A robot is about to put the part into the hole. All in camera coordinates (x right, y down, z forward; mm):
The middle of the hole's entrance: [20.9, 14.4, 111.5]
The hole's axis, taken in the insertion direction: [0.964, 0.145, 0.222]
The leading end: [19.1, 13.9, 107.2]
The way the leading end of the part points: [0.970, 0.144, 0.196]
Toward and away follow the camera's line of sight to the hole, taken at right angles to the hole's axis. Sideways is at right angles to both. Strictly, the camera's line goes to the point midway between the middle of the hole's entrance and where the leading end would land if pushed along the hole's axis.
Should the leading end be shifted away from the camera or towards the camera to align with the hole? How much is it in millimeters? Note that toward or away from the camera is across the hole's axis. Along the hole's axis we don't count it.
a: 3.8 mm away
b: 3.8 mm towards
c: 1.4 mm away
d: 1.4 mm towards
a

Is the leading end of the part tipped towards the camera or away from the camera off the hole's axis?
towards

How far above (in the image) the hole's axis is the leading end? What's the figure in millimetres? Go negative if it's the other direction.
-0.2
